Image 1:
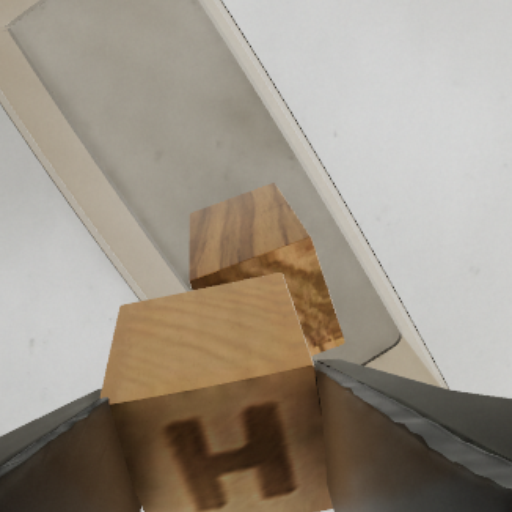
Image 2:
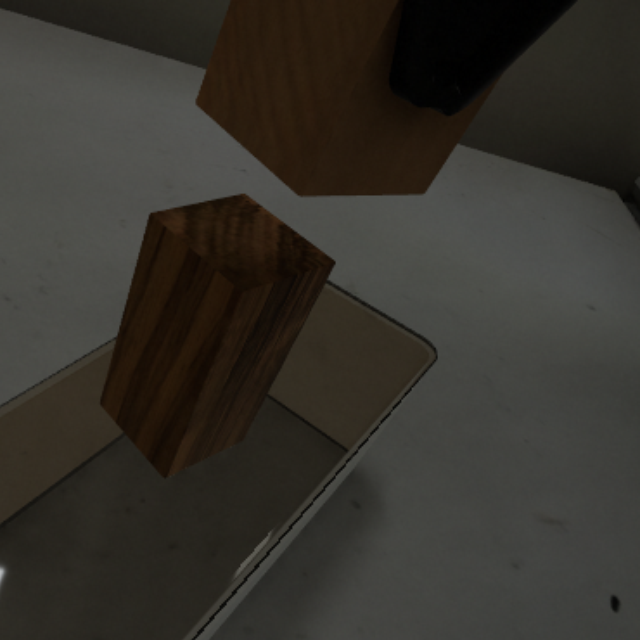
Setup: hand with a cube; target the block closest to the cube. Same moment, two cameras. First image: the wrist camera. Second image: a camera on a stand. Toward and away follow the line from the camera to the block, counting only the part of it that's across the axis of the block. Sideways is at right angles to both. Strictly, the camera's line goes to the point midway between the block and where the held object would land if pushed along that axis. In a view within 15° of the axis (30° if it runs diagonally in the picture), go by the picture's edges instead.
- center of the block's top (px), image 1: (270, 314)
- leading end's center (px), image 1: (217, 356)
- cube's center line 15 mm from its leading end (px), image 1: (221, 405)
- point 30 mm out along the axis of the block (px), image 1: (291, 382)
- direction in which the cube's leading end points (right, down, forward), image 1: [-0.11, -0.34, 0.93]
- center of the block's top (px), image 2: (243, 236)
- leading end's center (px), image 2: (308, 149)
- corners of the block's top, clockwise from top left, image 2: (148, 211), (244, 191), (338, 261), (242, 292)
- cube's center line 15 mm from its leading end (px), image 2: (354, 55)
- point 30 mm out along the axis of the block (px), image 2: (300, 90)
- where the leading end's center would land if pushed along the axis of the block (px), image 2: (254, 275)
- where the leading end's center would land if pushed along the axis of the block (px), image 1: (212, 302)
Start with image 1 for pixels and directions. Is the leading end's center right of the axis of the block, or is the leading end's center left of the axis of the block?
left
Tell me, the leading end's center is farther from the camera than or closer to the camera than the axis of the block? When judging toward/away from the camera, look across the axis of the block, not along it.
closer
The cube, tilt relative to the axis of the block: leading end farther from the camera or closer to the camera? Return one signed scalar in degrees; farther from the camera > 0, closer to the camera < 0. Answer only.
-4
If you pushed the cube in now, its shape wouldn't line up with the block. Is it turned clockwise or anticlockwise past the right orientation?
It's turned clockwise past it.
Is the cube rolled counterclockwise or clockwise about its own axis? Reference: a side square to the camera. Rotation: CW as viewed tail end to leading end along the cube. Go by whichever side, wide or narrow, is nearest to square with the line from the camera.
counterclockwise
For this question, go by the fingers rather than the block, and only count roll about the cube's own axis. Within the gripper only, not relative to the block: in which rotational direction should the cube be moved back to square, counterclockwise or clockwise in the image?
Clockwise
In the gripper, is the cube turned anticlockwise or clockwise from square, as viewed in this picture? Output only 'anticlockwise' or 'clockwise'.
anticlockwise
